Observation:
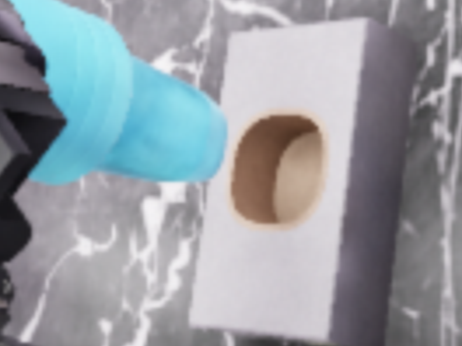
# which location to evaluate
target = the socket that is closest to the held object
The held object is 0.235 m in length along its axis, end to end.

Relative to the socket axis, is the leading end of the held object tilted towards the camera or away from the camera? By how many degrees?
away, 1 deg

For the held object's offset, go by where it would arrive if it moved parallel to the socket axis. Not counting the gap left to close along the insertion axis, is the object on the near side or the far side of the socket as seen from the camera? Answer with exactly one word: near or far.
near

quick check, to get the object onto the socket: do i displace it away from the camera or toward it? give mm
away from the camera, 8.6 mm

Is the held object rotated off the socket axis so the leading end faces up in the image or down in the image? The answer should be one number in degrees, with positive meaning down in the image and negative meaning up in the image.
0
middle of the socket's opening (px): (276, 168)
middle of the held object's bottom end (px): (202, 144)
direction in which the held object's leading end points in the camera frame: [0.69, 0.24, 0.69]
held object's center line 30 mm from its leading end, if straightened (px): (95, 108)
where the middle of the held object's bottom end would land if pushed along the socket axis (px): (303, 179)
